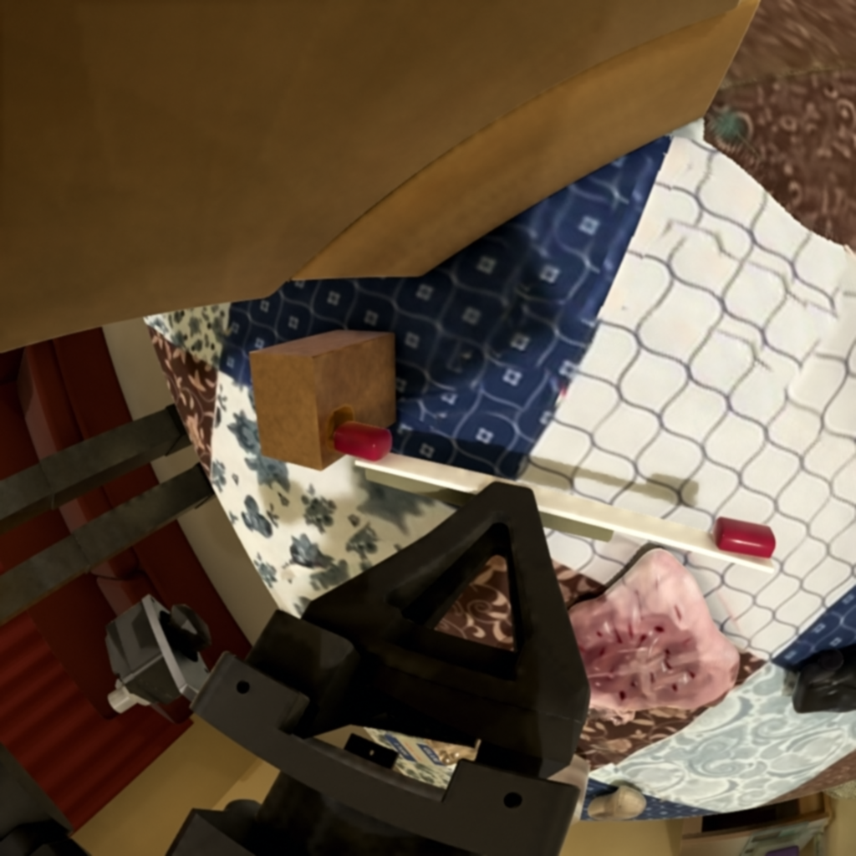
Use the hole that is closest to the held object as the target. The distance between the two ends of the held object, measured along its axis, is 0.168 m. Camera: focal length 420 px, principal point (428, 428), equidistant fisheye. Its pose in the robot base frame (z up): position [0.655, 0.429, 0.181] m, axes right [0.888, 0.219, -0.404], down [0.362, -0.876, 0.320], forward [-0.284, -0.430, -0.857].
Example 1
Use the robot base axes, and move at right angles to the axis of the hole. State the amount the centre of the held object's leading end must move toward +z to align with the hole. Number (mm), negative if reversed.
-5.4

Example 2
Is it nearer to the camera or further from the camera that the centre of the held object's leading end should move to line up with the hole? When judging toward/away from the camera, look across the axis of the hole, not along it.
further

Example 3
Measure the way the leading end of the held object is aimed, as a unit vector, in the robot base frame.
[-0.98, -0.17, -0.01]

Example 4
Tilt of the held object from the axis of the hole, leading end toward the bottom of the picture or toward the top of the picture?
up

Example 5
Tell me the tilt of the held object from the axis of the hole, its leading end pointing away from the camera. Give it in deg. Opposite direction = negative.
-1

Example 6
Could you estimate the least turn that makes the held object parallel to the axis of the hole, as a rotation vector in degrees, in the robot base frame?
[0, 0, 3]

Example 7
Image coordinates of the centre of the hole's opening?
(340, 428)

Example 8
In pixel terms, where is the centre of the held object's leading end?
(341, 435)

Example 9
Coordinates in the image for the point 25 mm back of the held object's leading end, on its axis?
(396, 449)

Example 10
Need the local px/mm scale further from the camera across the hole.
1.3

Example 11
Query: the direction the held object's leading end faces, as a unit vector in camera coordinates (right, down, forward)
[-0.91, -0.21, 0.36]

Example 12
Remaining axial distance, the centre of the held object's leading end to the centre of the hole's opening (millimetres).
4.1 mm

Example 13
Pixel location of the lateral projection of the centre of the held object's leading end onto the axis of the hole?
(348, 429)

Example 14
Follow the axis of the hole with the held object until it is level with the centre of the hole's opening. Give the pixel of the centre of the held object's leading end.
(333, 433)
